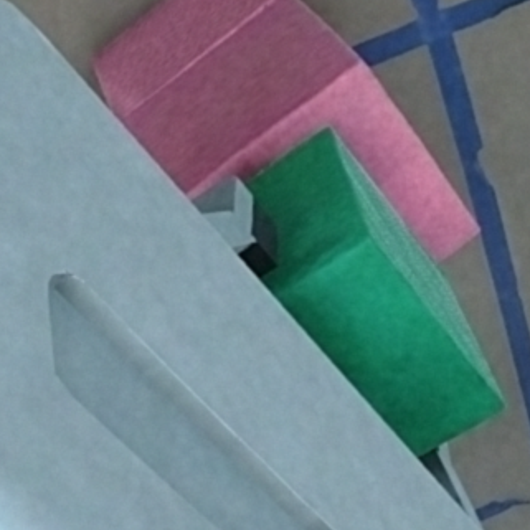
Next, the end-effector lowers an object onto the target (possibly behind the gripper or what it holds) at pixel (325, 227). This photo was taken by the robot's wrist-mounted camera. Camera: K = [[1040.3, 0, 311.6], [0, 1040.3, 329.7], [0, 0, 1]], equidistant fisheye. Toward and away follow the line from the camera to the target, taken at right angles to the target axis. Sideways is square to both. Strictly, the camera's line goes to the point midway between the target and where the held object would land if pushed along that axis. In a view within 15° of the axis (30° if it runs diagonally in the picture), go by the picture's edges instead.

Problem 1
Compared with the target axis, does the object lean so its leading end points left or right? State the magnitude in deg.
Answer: 9° right
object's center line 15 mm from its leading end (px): (301, 303)
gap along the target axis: 12.0 mm
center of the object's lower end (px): (295, 268)
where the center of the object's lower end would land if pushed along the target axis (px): (281, 243)
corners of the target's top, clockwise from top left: (147, 223), (365, 58), (484, 232), (291, 374)
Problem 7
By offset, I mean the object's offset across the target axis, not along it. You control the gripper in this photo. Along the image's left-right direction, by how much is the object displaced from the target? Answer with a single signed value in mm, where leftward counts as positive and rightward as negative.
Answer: +10.7 mm
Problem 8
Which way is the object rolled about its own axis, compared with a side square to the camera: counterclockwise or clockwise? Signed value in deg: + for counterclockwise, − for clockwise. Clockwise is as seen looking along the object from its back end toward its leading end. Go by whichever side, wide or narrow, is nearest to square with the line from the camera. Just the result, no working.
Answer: 28
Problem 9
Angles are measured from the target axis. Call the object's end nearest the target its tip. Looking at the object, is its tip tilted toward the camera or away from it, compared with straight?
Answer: away
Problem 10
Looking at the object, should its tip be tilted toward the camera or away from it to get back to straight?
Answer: toward
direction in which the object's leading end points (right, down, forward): [-0.09, -0.53, 0.84]
